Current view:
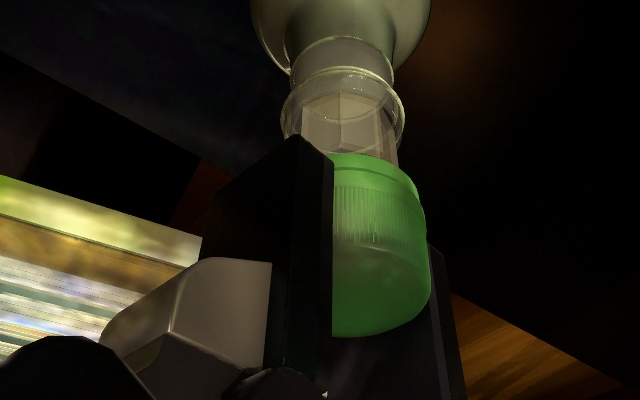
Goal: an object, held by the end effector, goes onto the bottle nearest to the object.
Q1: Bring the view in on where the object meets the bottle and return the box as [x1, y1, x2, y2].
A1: [200, 50, 550, 400]
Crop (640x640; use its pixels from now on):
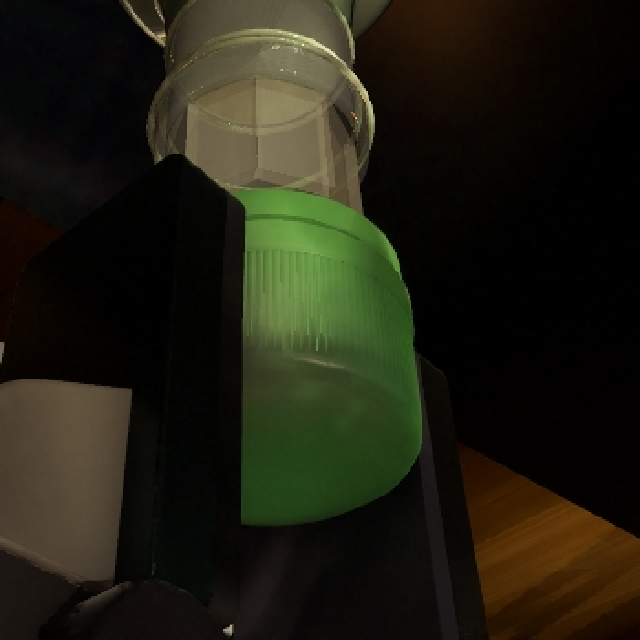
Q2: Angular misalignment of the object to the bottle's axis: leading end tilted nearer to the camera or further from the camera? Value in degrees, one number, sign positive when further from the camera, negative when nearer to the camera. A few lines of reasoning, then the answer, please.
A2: If it were straight, the object would be seen about 47° from end-on
It's seen about 48° from end-on
Its back end leans 48 - 47 = 1° further from the camera, so its leading end points nearer to the camera
So: -1
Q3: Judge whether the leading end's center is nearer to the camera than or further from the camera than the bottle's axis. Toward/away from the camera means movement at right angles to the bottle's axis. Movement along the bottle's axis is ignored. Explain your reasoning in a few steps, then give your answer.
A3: Leading end at (266, 285), bottle at (262, 245)
Gap along the axis ≈ 8.5 mm
Pushed straight on, it lands at (265, 223)
Its miss has a component of 21.9 px nearer to the camera
Scale that way ≈ 7.16 px/mm
Offset = 21.9 / 7.16 = 3.1 mm
So: Nearer
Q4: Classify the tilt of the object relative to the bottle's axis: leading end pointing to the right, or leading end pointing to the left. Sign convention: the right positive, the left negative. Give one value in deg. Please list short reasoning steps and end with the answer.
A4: Leading end at (266, 285)
10 mm back along its center line: (268, 370)
If it were straight, that would be at (268, 369)
The difference has a component of 0.8 px to the left
At about 11.47 px/mm, that's 0.8 / 11.47 = 0.1 mm
Its back end leans asin(0.1 / 10) = 1° that way, so its leading end points to the right
So: 1
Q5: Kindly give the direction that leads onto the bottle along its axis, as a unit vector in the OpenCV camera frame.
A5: [0.01, -0.72, 0.69]
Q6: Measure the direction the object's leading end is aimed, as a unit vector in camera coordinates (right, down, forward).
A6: [0.02, -0.74, 0.68]
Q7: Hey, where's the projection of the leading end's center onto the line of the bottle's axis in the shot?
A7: (264, 307)
